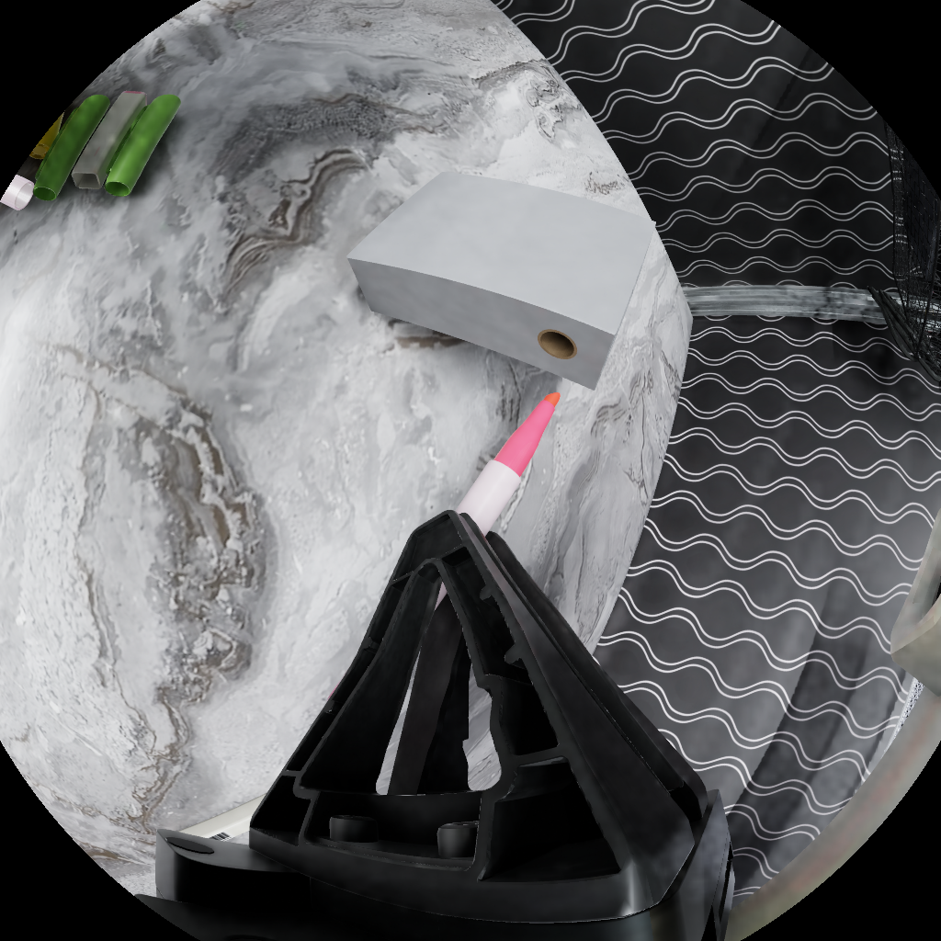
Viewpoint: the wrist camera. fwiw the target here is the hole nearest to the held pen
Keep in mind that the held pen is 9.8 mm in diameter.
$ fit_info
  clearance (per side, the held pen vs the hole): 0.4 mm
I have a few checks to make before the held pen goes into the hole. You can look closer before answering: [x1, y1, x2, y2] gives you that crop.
[430, 280, 650, 500]
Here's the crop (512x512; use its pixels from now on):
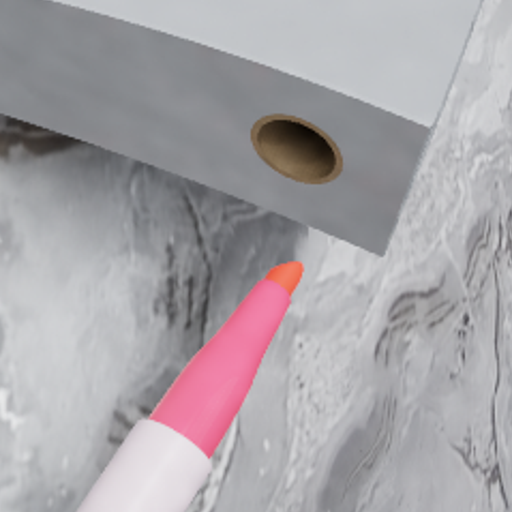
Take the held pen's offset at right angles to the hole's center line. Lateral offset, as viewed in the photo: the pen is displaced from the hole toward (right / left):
Right
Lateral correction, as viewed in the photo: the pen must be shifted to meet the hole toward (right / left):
Left
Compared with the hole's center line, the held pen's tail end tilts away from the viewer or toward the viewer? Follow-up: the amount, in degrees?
away, 1 degree
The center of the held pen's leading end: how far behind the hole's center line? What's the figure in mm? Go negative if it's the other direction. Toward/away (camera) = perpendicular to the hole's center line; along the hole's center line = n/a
3
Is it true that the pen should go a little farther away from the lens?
No
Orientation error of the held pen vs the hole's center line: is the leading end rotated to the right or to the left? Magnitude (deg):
right, 6 degrees
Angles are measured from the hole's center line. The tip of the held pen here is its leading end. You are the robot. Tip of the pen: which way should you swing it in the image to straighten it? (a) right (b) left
b
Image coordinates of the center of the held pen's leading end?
[292, 262]
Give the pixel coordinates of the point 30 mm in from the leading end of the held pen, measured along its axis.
[160, 465]
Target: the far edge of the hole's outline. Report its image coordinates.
[286, 172]
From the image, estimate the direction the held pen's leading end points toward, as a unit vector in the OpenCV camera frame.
[0.55, -0.80, 0.22]
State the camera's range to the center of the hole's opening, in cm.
11.1 cm
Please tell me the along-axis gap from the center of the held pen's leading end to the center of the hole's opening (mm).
13 mm
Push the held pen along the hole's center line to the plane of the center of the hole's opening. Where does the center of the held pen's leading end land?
[329, 184]
